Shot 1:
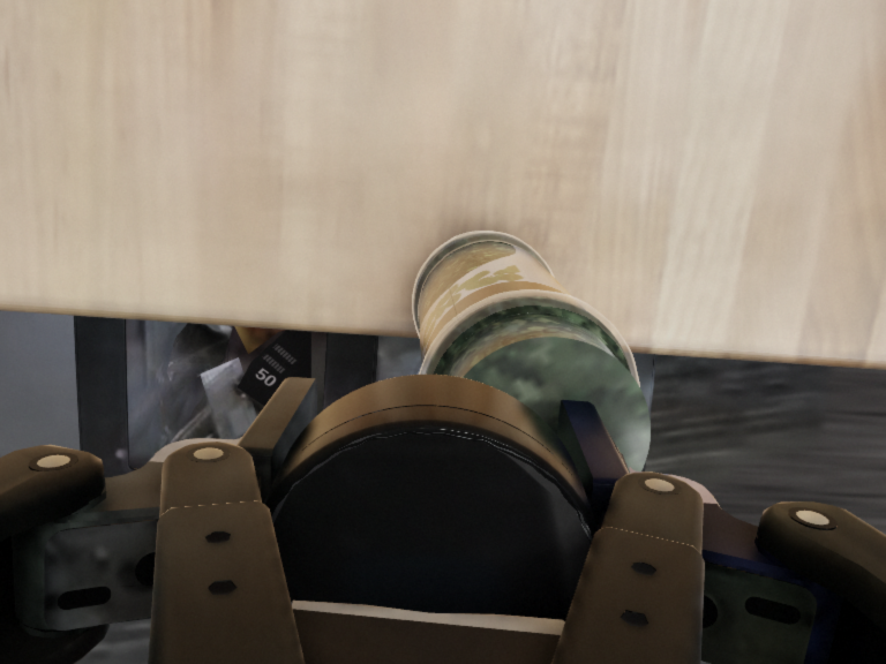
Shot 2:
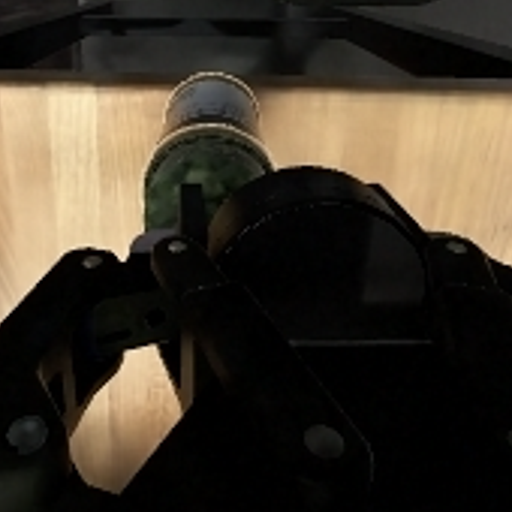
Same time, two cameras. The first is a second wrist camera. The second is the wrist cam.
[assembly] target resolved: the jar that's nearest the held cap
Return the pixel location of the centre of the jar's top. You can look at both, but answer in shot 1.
[545, 439]

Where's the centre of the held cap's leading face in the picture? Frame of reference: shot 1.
[428, 521]

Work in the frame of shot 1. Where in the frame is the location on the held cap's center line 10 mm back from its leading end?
[427, 555]

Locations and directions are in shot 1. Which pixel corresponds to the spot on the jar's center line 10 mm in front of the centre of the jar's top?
[555, 461]

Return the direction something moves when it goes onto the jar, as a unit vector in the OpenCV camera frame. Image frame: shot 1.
[-0.05, -0.26, 0.96]

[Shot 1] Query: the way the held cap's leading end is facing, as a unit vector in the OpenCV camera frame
[0.01, -0.26, 0.96]

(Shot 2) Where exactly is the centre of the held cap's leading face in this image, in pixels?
[299, 256]

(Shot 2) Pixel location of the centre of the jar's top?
[209, 220]

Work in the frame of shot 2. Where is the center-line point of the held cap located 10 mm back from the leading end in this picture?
[307, 277]

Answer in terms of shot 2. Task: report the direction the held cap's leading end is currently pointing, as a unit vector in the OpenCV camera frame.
[0.03, -0.33, 0.94]

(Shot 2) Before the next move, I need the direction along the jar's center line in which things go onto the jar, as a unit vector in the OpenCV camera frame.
[0.08, -0.33, 0.94]

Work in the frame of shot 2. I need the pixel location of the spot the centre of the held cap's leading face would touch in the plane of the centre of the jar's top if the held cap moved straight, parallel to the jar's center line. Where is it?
[286, 211]

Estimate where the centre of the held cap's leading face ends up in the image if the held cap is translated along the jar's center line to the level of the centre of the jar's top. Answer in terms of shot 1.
[424, 452]
